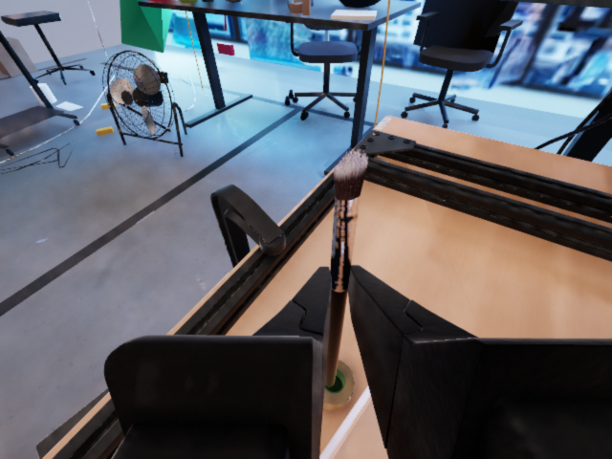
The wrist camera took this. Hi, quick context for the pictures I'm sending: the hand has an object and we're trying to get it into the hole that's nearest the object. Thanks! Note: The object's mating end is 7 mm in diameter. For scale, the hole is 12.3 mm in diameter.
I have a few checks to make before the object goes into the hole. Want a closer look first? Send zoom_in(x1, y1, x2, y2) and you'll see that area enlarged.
zoom_in(260, 320, 360, 420)
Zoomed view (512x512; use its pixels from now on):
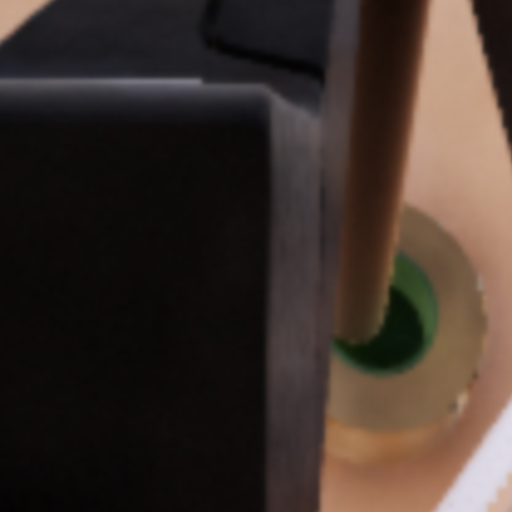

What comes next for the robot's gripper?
Tilt the object's rear end 8.3° towards the camera, pivoting on its bottom. Shift the object 2.6 mm right and 2.0 mm away from the camera. Then slide it straight in.

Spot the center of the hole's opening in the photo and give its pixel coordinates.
(378, 309)

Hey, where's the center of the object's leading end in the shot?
(353, 317)

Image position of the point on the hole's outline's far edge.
(387, 253)

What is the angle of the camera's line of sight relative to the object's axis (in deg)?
24.1

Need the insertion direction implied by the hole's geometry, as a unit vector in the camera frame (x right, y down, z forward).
[0.02, 0.70, 0.72]

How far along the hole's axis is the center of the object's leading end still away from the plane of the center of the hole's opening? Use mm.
1.8 mm

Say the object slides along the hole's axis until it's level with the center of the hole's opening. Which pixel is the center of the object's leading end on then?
(353, 322)

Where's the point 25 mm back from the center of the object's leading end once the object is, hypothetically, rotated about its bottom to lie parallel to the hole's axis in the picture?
(364, 242)

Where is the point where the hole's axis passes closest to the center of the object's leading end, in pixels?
(379, 304)

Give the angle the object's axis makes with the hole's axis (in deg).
8.4
